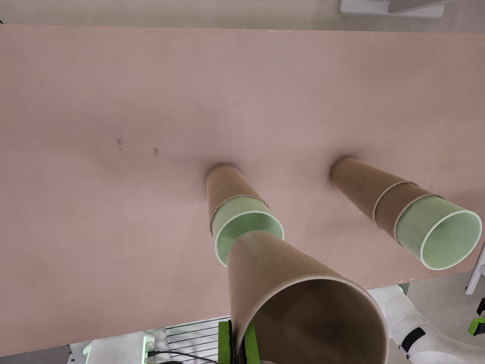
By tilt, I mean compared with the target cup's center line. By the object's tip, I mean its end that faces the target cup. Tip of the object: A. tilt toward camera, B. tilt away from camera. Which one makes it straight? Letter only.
A
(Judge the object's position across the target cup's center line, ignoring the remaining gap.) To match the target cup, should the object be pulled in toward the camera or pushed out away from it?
Pushed out
